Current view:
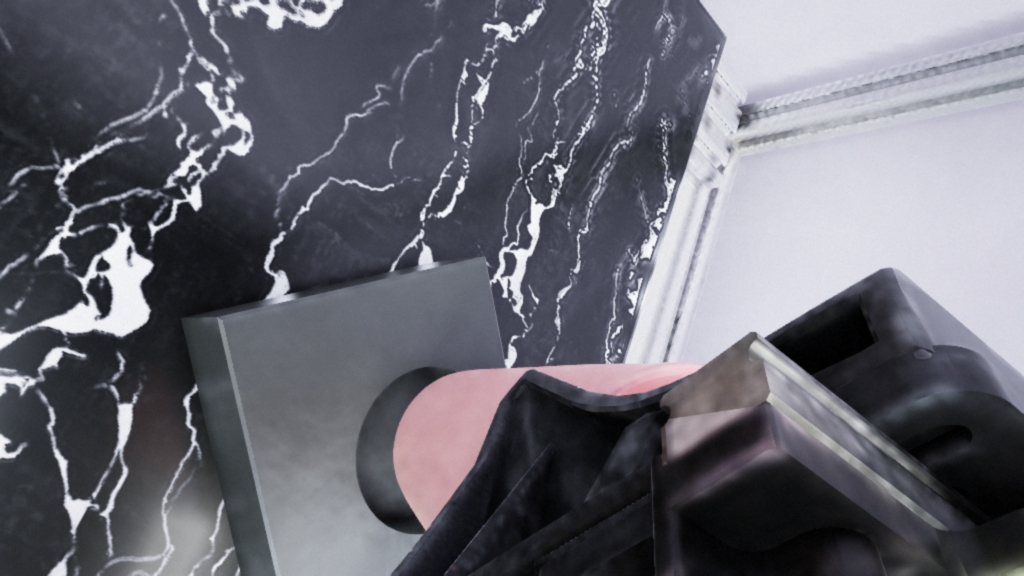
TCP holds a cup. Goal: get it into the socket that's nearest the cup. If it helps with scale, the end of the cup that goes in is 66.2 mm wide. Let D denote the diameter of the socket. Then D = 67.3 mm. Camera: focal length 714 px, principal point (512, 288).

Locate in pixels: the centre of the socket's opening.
(430, 449)
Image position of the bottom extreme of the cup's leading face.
(446, 524)
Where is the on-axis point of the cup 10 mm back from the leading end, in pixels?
(477, 452)
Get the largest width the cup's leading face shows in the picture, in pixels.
157 px
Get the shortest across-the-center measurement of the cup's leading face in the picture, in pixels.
139 px
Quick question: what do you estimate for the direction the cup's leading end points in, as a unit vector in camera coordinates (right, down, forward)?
[-0.43, 0.01, 0.90]
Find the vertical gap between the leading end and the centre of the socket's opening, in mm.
19 mm
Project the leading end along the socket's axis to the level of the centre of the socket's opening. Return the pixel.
(439, 441)
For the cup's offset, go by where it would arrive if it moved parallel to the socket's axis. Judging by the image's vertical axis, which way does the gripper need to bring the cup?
Down
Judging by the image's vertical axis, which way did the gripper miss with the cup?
Up
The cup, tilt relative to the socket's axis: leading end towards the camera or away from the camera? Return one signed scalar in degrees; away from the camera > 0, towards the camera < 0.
14
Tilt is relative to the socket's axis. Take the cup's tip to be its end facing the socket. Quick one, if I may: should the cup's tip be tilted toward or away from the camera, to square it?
Toward
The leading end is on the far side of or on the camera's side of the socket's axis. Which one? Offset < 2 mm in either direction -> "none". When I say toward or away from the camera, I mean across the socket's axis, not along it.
Far side
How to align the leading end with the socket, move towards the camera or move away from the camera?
Towards
